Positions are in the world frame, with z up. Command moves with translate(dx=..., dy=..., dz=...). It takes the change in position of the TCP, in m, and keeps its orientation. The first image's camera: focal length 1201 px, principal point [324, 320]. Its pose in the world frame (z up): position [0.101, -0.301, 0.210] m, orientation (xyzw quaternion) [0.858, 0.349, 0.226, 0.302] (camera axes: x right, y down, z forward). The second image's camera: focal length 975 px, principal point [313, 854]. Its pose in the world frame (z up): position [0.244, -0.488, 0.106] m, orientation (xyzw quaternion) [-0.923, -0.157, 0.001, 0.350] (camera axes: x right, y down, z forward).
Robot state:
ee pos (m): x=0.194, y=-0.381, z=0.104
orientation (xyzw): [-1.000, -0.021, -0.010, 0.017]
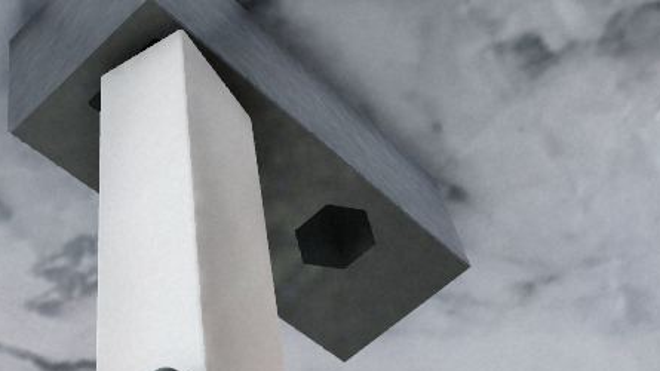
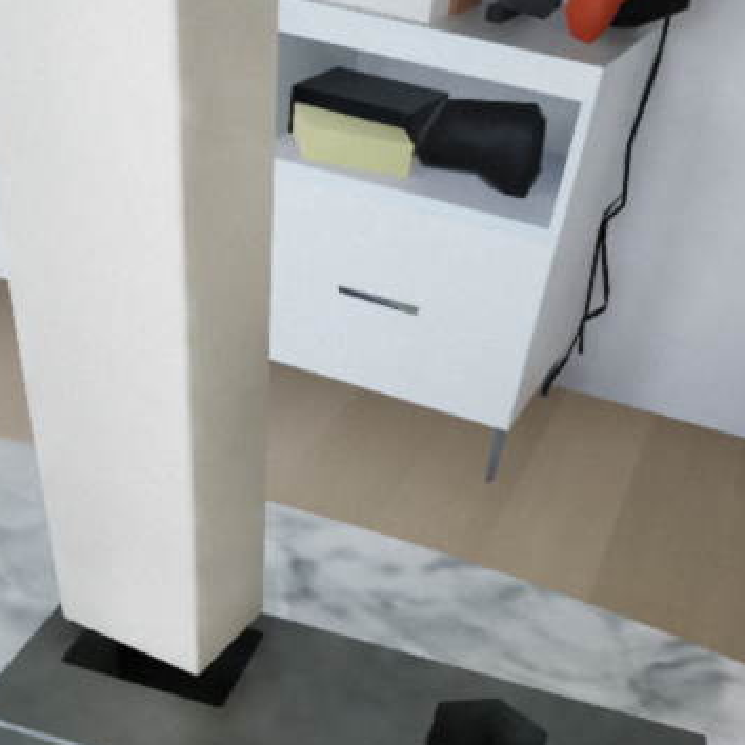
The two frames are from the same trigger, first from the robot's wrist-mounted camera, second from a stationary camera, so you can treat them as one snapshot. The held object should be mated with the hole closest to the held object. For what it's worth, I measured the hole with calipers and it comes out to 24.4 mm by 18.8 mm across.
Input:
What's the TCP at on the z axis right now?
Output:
0.104
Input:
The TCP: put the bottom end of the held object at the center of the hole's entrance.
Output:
translate(dx=0.002, dy=-0.004, dz=-0.003)
